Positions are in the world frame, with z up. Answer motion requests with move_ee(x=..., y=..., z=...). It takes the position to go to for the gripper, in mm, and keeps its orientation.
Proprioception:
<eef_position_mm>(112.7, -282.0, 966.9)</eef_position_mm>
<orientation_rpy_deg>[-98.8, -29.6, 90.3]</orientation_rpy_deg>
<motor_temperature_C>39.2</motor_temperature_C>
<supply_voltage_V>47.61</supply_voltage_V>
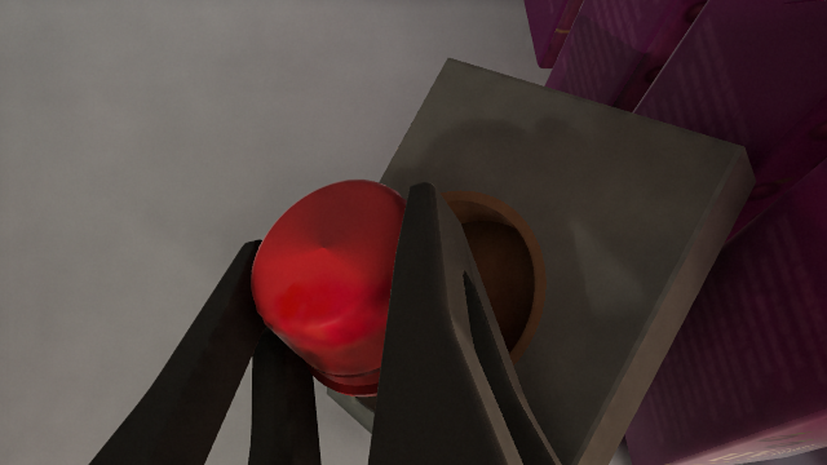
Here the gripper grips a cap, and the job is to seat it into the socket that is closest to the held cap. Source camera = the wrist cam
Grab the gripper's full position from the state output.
(112.7, -282.0, 966.9)
